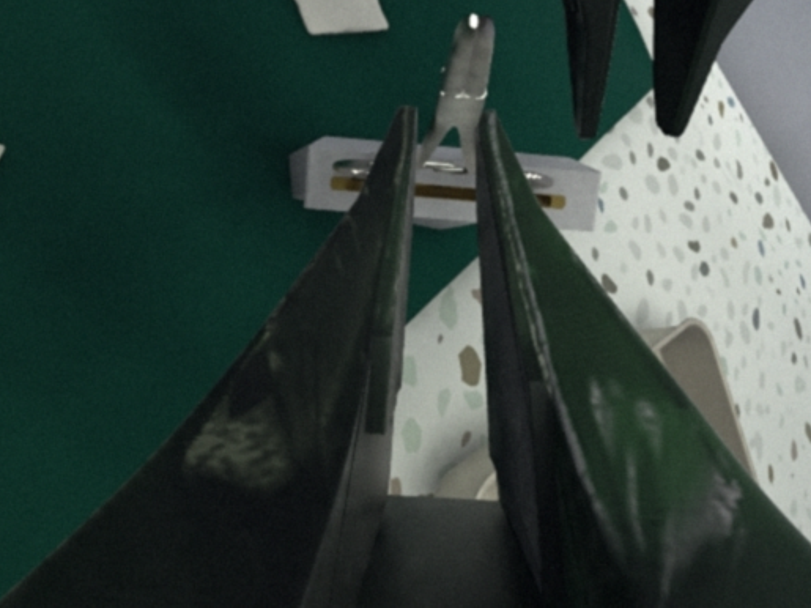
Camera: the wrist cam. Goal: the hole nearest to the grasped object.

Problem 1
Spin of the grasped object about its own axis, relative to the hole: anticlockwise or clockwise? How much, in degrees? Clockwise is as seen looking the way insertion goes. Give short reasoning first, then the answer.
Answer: Across its leading end, its midline runs from (355, 173) to (528, 186)
Matched to the hole, that would run from (355, 172) to (528, 187)
So it's rolled about 1° anticlockwise
Answer: 1° anticlockwise

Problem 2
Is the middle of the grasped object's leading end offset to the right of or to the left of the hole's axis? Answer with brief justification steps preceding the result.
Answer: Leading end at (441, 179), hole at (448, 192)
Gap along the axis ≈ 1.9 mm
Pushed straight in, it lands at (441, 178)
Its miss has a component of 7.5 px to the left
Scale that way ≈ 2.78 px/mm
Offset = 7.5 / 2.78 = 2.7 mm
Answer: left

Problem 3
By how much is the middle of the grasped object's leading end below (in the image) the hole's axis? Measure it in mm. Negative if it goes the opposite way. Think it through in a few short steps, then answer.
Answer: Leading end at (441, 179), hole at (448, 192)
Gap along the axis ≈ 1.9 mm
Pushed straight in, it lands at (441, 178)
Its miss has a component of 14.0 px toward the top of the picture
Scale that way ≈ 2.74 px/mm
Offset = 14.0 / 2.74 = 5.1 mm
Answer: -5.1

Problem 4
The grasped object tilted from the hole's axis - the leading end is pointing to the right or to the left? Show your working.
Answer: Leading end at (441, 179)
50 mm back along its center line: (446, 157)
If it were straight, that would be at (453, 211)
The difference has a component of 7.0 px to the left
At about 3.75 px/mm, that's 7.0 / 3.75 = 1.9 mm
Its back end leans asin(1.9 / 50) = 2° that way, so its leading end points to the right
Answer: right

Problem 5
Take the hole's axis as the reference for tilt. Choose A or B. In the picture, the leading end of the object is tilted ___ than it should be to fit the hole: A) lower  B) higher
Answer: A

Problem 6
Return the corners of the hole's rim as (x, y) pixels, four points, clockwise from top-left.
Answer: (344, 177), (552, 195), (551, 207), (343, 190)

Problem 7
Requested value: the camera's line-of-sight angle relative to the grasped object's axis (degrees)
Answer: 7

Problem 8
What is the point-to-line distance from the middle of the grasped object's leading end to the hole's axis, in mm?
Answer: 5.8

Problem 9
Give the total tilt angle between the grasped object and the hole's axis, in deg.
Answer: 17
